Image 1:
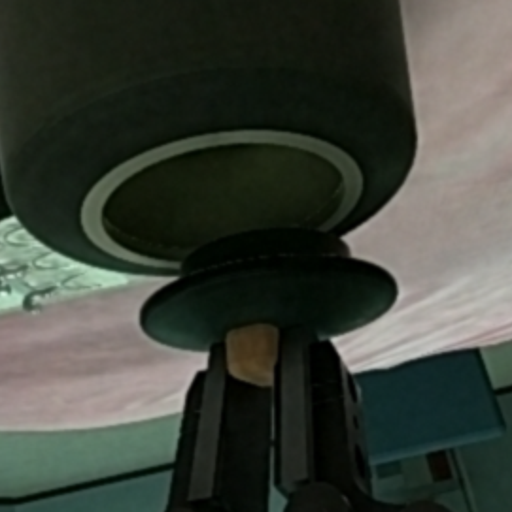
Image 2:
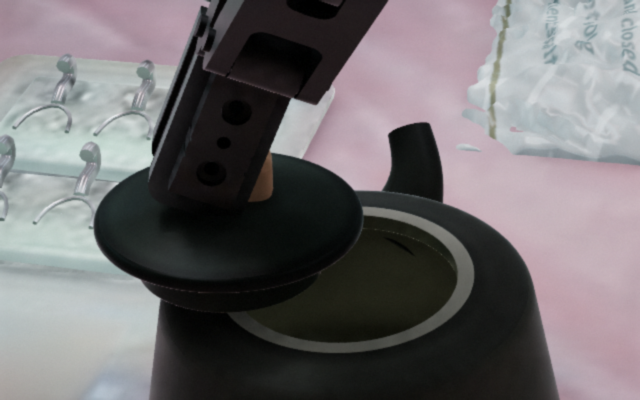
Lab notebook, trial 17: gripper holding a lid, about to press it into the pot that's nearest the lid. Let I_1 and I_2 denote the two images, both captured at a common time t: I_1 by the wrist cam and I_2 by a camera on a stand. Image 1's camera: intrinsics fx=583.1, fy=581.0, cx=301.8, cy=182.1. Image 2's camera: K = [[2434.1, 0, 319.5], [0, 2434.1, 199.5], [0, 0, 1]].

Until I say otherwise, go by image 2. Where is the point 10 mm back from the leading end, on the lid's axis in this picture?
(228, 225)

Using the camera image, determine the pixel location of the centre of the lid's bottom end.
(230, 264)

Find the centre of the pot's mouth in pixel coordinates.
(345, 275)

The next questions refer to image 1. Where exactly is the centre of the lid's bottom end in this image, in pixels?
(266, 264)

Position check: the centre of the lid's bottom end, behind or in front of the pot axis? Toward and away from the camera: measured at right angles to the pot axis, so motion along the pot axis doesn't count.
behind

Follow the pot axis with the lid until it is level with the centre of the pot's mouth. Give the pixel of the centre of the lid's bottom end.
(264, 253)

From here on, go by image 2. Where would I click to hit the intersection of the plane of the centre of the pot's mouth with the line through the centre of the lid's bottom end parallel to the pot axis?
(231, 275)

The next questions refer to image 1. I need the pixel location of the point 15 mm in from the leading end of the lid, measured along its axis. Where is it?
(272, 324)

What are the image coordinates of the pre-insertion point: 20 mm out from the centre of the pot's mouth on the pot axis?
(242, 303)

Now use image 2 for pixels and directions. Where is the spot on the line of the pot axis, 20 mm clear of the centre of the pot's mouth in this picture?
(341, 201)

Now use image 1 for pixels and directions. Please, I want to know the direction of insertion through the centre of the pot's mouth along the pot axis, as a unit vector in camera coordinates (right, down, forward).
[-0.20, -0.85, 0.49]

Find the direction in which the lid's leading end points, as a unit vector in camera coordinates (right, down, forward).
[-0.13, -0.86, 0.50]

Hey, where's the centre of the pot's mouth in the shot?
(228, 212)

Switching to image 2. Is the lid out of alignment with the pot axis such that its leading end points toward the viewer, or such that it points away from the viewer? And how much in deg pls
3.3 degrees toward

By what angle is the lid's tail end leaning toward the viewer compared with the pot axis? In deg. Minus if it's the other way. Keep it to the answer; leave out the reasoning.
-3.3
